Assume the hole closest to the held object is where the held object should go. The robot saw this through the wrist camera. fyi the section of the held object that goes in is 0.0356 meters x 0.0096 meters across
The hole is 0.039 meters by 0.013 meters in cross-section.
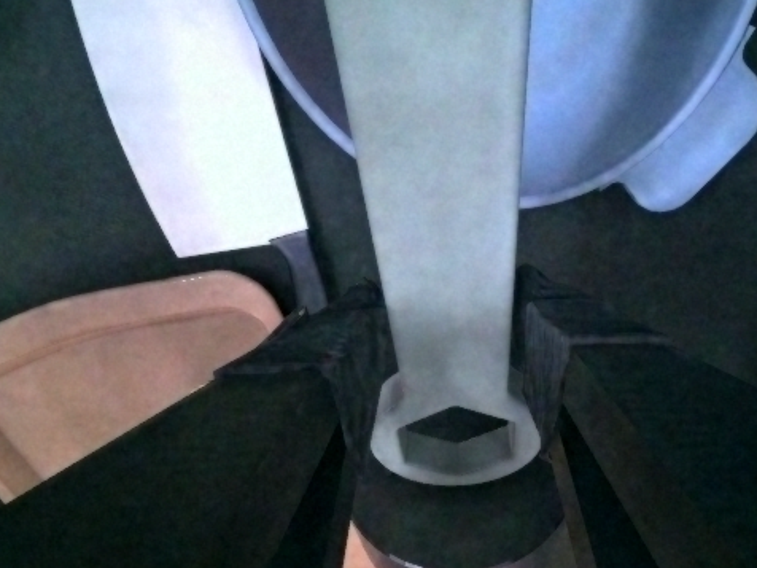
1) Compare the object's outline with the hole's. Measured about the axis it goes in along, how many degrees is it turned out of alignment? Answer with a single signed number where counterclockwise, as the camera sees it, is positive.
-2 degrees

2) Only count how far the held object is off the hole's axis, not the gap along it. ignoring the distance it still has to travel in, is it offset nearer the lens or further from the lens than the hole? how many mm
nearer the lens, 8.4 mm

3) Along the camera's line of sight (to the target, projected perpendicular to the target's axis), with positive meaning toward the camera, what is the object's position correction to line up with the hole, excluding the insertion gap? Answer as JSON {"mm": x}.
{"mm": -8.4}

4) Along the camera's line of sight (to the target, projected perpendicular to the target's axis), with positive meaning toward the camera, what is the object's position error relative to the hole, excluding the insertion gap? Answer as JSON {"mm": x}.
{"mm": 8.4}
